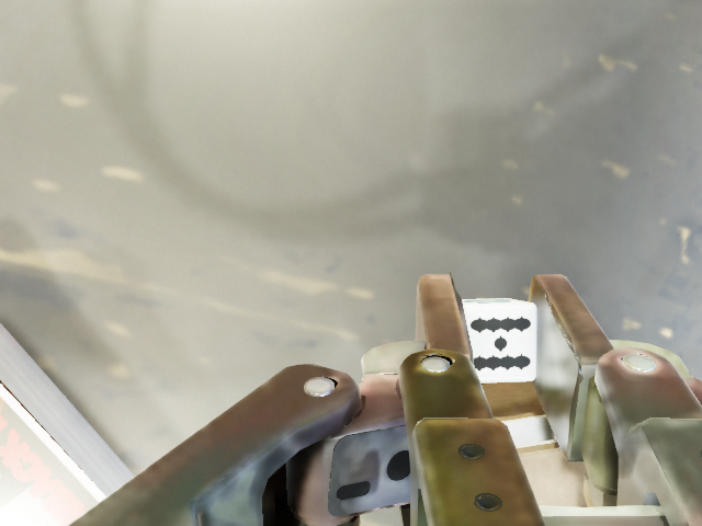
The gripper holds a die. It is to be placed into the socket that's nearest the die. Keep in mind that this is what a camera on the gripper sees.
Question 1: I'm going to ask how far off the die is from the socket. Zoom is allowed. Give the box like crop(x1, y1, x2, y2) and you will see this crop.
crop(380, 210, 640, 470)
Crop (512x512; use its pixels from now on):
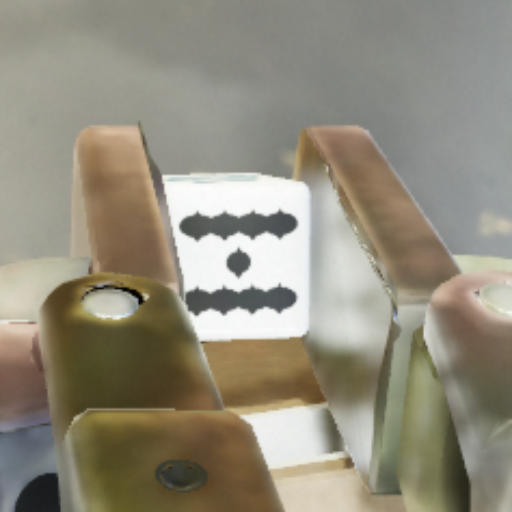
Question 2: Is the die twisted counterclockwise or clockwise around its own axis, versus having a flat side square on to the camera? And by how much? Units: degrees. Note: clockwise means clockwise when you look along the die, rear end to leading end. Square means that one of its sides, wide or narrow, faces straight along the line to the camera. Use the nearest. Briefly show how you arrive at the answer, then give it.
Across its leading end, its midline runs from (141, 331) to (285, 326)
Square to the camera, that would run from (139, 327) to (290, 330)
So it's rolled about 17° counterclockwise
So: counterclockwise, 17°
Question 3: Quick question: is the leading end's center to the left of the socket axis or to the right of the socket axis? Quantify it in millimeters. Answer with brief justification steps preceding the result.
Leading end at (214, 328), socket at (271, 438)
Gap along the axis ≈ 12.3 mm
Pushed straight in, it lands at (232, 443)
Its miss has a component of 40.0 px left
Scale that way ≈ 9.66 px/mm
Offset = 40.0 / 9.66 = 4.1 mm
So: left, 4.1 mm
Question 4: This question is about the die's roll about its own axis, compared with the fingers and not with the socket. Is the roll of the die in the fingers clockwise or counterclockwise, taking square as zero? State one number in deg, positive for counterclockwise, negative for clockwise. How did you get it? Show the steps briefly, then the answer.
Across its leading end, its midline runs from (141, 331) to (285, 326)
Square in the fingers, that would run from (139, 329) to (288, 328)
So it's rolled about 8° counterclockwise
So: +8
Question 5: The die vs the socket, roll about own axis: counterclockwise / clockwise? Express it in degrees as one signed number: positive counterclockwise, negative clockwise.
+9
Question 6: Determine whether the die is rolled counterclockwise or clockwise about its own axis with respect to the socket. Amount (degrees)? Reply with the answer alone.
counterclockwise, 9°
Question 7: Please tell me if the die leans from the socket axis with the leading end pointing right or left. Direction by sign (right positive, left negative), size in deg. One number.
-8
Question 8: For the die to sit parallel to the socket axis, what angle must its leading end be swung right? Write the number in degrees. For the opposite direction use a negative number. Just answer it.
+8
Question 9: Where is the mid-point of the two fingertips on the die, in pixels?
(216, 208)
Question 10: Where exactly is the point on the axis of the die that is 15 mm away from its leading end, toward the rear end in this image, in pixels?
(213, 185)
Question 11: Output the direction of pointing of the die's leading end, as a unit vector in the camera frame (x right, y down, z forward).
[0.01, 1.00, 0.02]
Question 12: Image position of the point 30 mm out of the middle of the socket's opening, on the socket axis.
(227, 156)
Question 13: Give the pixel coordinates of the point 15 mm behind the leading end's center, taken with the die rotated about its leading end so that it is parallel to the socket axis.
(192, 187)
